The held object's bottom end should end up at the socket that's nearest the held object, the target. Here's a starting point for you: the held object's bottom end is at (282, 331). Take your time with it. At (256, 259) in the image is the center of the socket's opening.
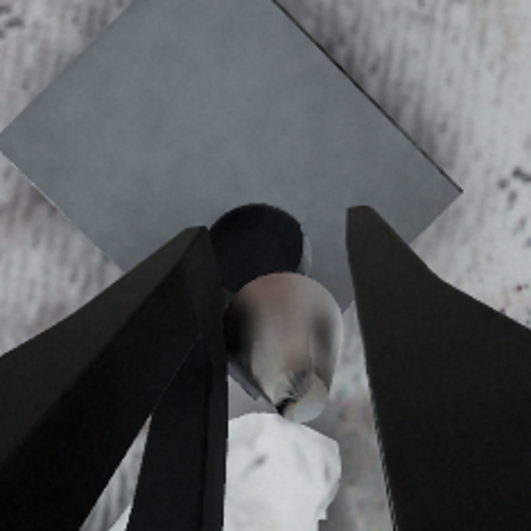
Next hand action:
Tilt the held object's back end 2° to the left and 6° toward the top of the picture, pivoting on its leading end. Move the held object 1.6 mm to the left and 3.1 mm toward the top of the picture. Then slide it straight in.
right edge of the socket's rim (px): (311, 258)
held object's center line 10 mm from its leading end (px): (292, 365)
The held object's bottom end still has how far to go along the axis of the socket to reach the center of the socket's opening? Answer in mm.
Unclear when looking along the axis: about 17 to 33 mm. A look from the side would help.
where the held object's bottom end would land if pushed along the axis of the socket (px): (266, 278)
